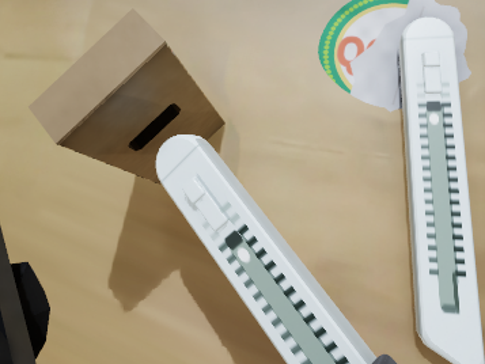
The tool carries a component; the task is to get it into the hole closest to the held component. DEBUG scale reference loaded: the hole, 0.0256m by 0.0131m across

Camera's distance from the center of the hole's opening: 18.5 cm
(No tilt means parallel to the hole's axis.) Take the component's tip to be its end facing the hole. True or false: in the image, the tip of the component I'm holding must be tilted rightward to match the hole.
False
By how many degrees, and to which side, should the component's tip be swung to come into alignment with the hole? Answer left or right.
5 degrees, left
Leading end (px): (169, 142)
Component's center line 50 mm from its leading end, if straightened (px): (258, 242)
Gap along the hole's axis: 10.8 mm
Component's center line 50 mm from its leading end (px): (248, 250)
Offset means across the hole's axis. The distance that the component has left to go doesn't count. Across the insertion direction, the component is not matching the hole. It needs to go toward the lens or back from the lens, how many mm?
Back from the lens, 4.9 mm.
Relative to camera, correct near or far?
Far
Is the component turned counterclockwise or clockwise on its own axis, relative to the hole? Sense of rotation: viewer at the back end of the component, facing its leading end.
Counterclockwise
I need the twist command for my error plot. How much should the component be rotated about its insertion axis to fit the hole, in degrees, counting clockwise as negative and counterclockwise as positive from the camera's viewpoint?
-18°
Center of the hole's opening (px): (155, 127)
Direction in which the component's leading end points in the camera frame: [-0.57, -0.73, 0.37]
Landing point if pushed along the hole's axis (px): (153, 123)
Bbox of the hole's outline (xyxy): [128, 103, 180, 150]
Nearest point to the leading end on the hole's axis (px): (171, 146)
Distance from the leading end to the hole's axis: 5.0 mm
